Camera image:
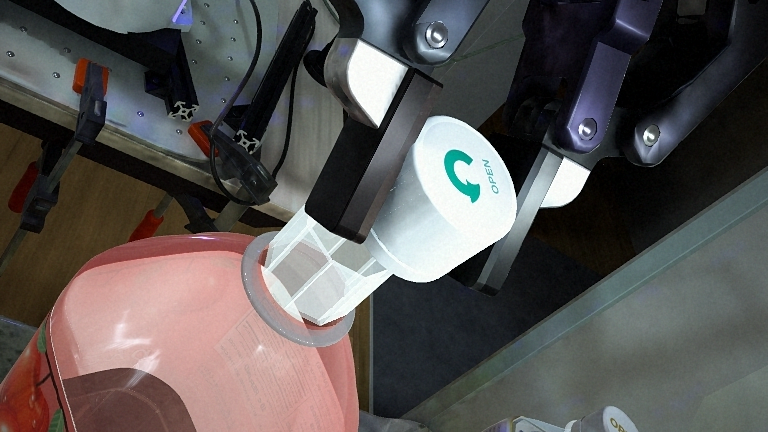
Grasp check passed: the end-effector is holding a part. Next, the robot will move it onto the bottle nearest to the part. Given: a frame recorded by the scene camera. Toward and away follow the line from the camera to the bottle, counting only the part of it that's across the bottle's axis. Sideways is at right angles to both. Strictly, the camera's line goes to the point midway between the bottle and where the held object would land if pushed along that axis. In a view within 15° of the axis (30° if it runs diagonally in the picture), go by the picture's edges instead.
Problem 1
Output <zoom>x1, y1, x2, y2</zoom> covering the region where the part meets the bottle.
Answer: <zoom>250, 70, 490, 310</zoom>
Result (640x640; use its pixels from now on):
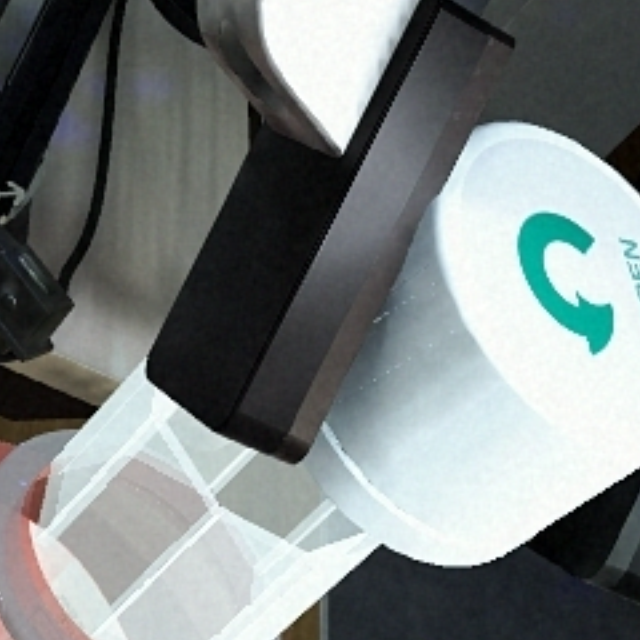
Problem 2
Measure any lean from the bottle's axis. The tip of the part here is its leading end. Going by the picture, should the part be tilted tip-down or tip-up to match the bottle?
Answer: tip-down
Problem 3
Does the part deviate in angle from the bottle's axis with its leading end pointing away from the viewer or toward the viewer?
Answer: away
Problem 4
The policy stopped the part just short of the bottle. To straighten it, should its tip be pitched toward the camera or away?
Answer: Its tip should be pitched toward the camera.
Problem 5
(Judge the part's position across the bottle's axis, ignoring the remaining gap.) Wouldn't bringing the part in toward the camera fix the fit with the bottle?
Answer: Yes
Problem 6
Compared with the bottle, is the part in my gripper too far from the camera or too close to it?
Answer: It's too far from the camera.
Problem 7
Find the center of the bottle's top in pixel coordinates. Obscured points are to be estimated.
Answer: (273, 439)
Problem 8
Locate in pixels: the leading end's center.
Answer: (409, 401)
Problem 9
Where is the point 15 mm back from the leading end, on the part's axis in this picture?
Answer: (519, 323)
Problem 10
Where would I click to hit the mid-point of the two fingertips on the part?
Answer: (394, 500)
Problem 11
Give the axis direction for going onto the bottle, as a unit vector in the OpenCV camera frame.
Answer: [-0.60, 0.57, 0.55]
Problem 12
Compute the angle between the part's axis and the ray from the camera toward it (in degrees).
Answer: 48
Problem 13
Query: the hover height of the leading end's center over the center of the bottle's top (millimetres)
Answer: 8.5
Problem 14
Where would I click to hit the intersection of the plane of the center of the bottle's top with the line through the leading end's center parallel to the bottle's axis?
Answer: (351, 454)
